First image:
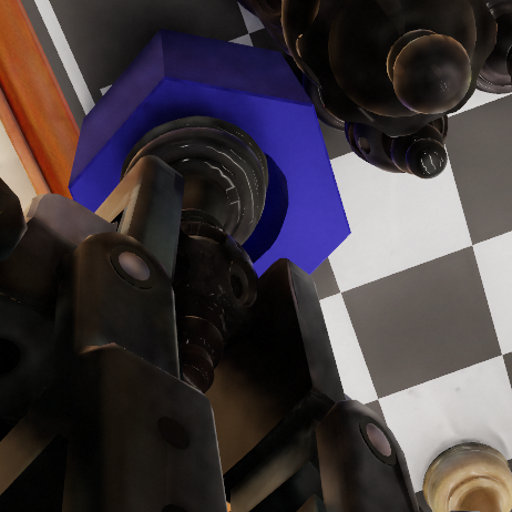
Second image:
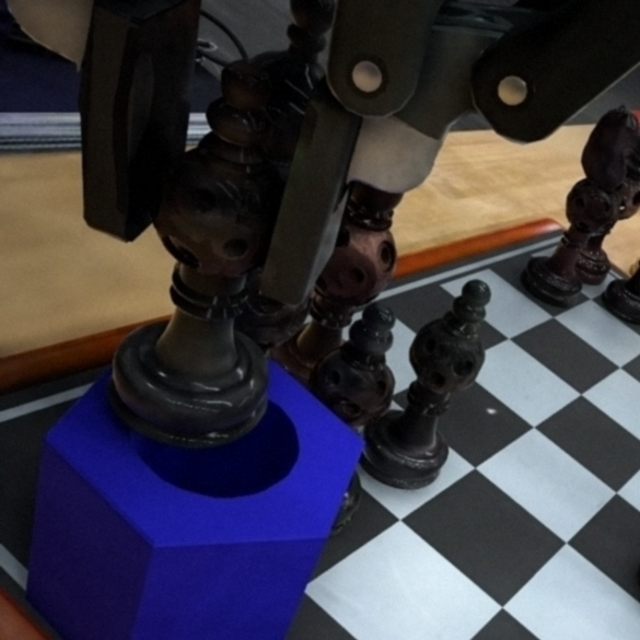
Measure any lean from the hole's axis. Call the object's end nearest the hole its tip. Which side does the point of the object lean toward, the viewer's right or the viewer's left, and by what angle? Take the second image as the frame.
The viewer's right, 3°

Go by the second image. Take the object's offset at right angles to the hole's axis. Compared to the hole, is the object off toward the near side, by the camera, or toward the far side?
Toward the far side, 5 mm.

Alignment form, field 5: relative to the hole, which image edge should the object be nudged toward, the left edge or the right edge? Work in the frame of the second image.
Right edge

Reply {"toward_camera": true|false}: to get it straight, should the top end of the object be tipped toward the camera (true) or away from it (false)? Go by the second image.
{"toward_camera": false}

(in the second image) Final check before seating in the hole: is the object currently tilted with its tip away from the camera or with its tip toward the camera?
It is tilted with its tip 3° away from the camera.
